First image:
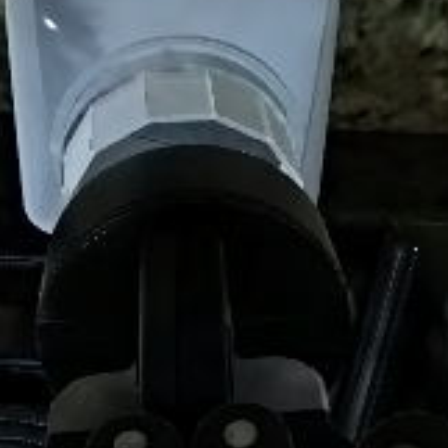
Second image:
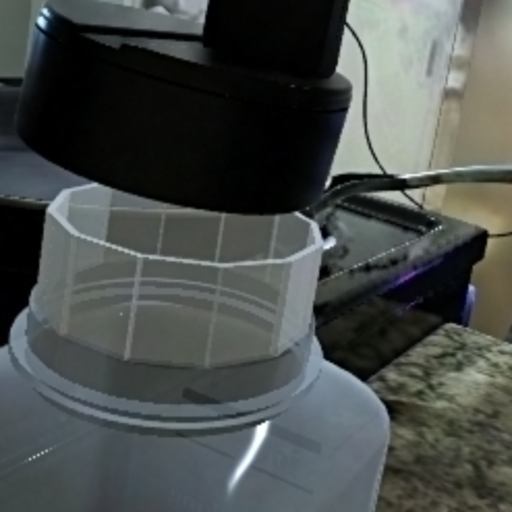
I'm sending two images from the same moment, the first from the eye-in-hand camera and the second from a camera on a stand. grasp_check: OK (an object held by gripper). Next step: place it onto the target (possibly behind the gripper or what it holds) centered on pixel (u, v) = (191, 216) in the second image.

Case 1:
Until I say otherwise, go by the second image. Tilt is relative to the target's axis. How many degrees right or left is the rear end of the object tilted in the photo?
6.1° right.

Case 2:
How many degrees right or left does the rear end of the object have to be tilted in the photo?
6.1° left.

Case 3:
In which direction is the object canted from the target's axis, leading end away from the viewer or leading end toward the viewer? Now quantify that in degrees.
away, 2.8°

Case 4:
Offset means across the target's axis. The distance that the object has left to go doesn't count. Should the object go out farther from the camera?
No
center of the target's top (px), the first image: [183, 216]
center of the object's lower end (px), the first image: [189, 269]
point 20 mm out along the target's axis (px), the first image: [191, 284]
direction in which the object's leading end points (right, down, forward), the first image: [-0.04, -0.42, 0.91]
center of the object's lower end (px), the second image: [175, 155]
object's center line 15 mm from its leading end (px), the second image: [195, 76]
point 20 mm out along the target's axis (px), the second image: [207, 109]
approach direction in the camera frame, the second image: [-0.17, 0.97, 0.16]
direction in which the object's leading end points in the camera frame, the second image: [-0.28, 0.94, 0.18]
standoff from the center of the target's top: 10.3 mm
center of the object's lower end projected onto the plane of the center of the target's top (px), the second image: [167, 210]
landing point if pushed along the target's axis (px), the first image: [185, 236]
